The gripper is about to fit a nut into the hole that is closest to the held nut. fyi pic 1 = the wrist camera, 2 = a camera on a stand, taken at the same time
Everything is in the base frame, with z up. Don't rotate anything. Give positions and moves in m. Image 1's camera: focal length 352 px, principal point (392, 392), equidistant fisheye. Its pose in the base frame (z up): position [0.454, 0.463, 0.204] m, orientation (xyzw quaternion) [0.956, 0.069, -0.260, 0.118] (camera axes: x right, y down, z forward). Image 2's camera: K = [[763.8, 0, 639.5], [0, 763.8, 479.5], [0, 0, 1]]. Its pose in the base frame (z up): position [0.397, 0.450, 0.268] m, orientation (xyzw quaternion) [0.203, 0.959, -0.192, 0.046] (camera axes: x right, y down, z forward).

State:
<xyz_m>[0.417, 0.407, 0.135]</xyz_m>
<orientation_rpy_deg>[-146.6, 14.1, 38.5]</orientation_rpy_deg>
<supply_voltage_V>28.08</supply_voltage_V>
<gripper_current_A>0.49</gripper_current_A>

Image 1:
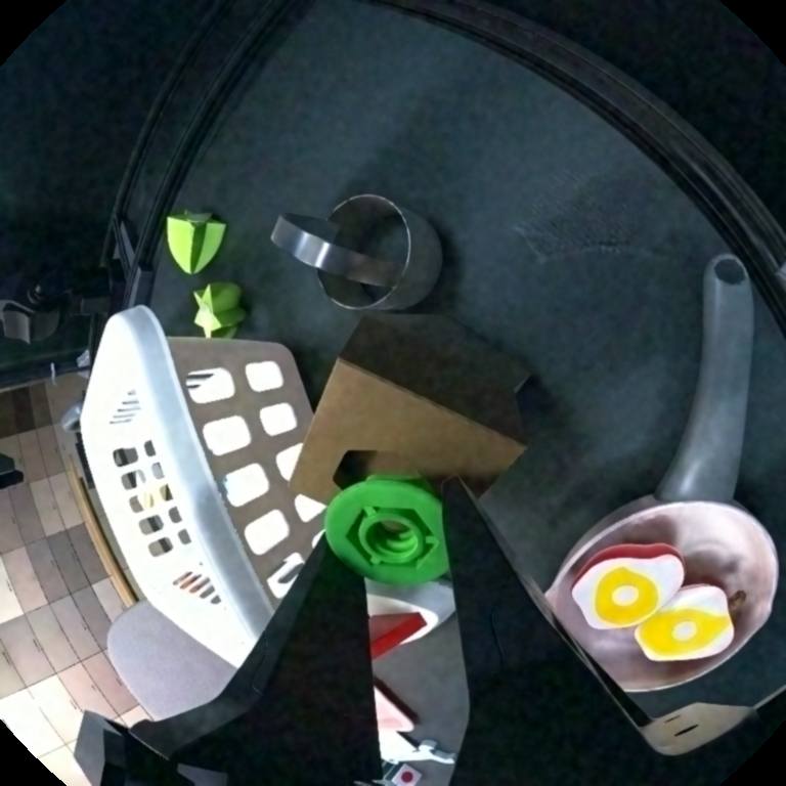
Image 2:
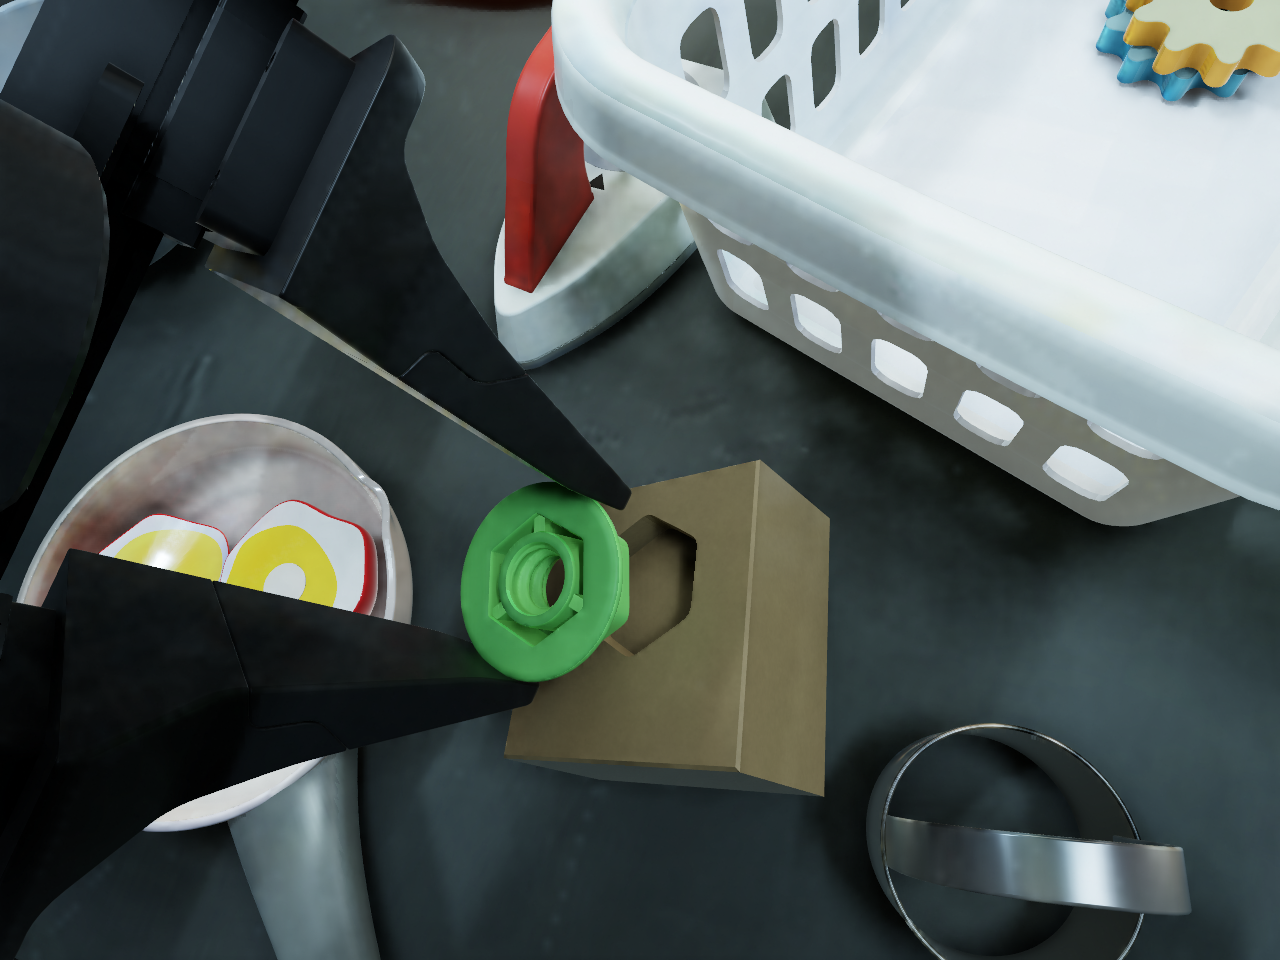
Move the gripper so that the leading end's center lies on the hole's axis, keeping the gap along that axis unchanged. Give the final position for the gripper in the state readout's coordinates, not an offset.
[0.410, 0.406, 0.138]
